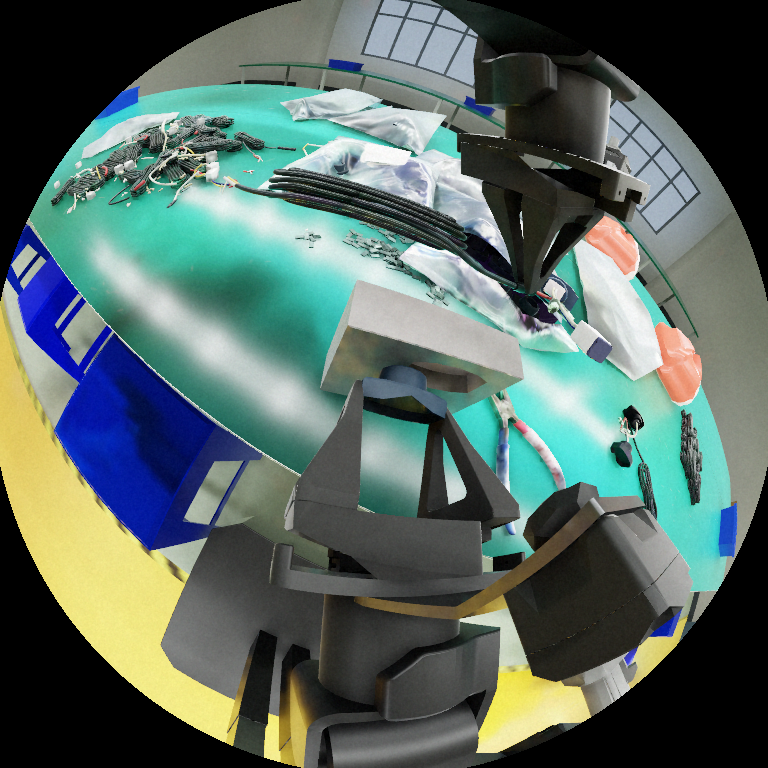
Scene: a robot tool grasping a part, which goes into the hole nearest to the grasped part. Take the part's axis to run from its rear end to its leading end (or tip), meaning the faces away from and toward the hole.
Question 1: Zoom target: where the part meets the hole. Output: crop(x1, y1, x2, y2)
crop(260, 200, 550, 490)
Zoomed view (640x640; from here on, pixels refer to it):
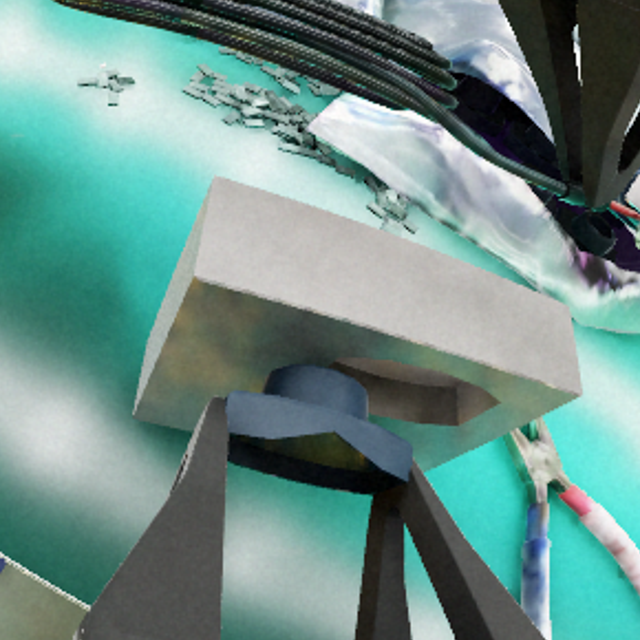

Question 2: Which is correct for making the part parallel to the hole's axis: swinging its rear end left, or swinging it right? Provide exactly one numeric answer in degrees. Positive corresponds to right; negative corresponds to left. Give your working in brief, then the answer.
Leading end at (318, 384)
20 mm back along its center line: (307, 454)
If it were straight, that would be at (313, 454)
The difference has a component of 6.3 px left
At about 3.9 px/mm, that's 6.3 / 3.9 = 1.6 mm
Its rear end leans asin(1.6 / 20) = 5° that way, so its leading end points right
Answer: 5

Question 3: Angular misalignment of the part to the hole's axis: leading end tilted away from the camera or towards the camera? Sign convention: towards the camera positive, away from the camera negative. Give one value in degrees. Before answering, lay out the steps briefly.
If it were straight, the part would be seen about 64° from end-on
It's seen about 65° from end-on
Its rear end leans 65 - 64 = 1° away from the camera, so its leading end points towards the camera
Answer: 1

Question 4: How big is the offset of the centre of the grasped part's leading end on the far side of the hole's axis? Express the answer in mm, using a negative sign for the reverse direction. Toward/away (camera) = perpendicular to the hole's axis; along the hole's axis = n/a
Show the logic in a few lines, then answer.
Leading end at (318, 384), hole at (406, 395)
Gap along the axis ≈ 4.6 mm
Pushed straight in, it lands at (319, 368)
Its miss has a component of 24.3 px towards the camera
Scale that way ≈ 1.58 px/mm
Offset = 24.3 / 1.58 = 15.4 mm
Answer: -15.4

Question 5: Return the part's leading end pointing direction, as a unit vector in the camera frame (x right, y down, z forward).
[0.16, -0.91, 0.37]

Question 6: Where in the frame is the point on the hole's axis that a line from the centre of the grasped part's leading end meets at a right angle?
(406, 409)
